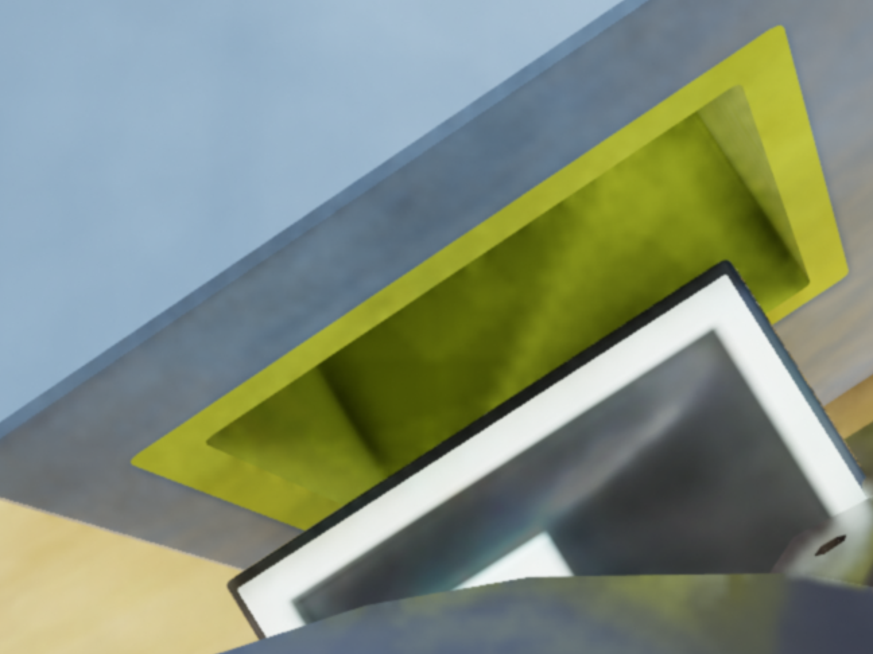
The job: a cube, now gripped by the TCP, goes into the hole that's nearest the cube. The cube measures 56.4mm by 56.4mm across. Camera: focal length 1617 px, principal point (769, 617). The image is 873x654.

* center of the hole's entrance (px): (554, 350)
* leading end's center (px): (536, 446)
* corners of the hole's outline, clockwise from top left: (201, 442), (740, 80), (811, 283), (422, 540)
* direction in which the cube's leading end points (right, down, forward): [-0.53, -0.85, 0.02]
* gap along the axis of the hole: 6.9 mm
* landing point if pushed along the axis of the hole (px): (505, 395)

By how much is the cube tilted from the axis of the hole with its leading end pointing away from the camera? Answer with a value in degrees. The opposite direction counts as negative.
-7.9

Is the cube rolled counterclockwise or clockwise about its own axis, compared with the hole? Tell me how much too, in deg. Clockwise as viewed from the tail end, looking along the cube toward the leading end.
counterclockwise, 1.1°

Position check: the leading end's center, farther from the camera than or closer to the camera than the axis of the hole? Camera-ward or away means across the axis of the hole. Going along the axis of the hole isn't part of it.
farther

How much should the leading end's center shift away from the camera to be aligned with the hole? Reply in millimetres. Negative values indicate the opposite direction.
-3.9

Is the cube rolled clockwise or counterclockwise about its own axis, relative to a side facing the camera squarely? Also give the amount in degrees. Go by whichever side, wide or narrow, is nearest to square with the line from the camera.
counterclockwise, 8.1°
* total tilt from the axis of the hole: 7.9°
